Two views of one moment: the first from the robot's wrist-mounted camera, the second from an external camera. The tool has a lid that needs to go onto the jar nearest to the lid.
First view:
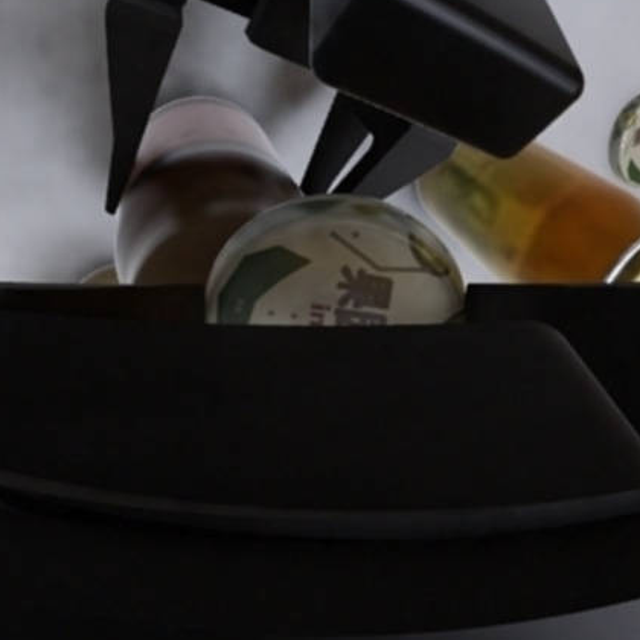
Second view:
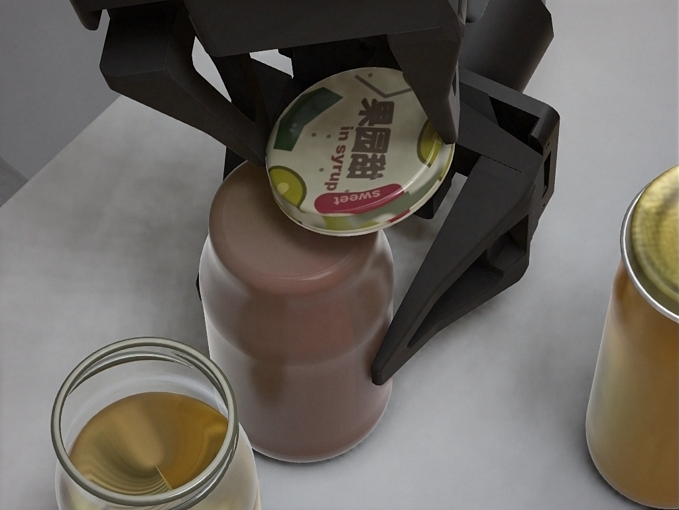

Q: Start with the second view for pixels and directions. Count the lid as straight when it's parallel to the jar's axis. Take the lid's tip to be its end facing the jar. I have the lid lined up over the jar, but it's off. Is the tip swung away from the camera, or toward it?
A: Toward the camera.
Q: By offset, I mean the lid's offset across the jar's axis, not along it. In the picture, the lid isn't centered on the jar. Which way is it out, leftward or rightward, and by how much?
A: Rightward, 21.6 mm
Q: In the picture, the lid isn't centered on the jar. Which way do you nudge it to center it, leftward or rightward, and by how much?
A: Leftward, 21.6 mm
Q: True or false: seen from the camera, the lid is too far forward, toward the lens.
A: False
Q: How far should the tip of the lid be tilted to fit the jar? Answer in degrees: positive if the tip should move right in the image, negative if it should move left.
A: -16°
